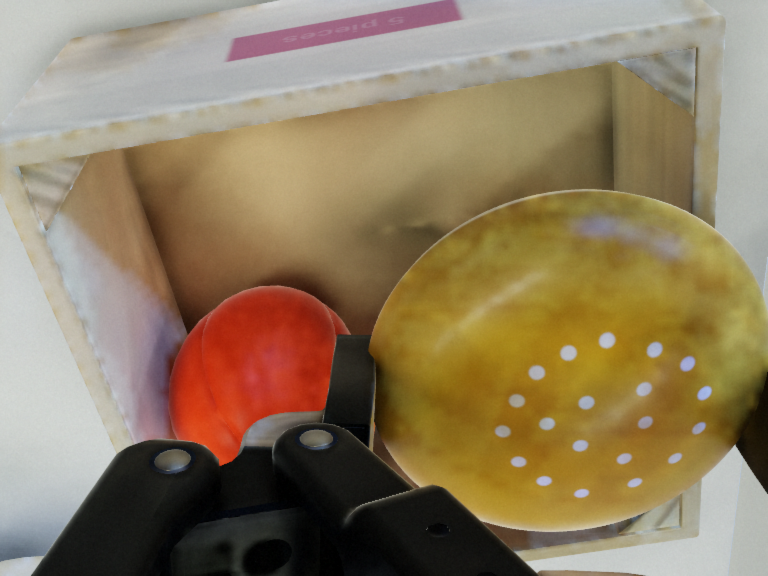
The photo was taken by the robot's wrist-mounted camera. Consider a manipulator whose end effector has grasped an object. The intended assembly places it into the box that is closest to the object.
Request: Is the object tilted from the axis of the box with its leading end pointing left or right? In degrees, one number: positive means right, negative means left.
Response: 1.0
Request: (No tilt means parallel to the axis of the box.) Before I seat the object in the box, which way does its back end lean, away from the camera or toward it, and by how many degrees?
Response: Toward the camera, by 1.6 degrees.
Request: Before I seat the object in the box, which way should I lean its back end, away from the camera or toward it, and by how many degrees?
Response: Away from the camera, by 1.6 degrees.
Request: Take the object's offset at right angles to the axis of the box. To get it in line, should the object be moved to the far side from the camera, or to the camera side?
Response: To the far side from the camera, 12 mm.
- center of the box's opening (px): [400, 374]
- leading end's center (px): [560, 359]
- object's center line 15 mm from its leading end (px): [578, 412]
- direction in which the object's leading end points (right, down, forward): [-0.02, -0.52, 0.85]
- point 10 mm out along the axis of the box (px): [403, 405]
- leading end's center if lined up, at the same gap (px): [407, 438]
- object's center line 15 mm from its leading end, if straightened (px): [579, 413]
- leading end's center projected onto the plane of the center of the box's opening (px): [540, 300]
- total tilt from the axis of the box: 1.9°
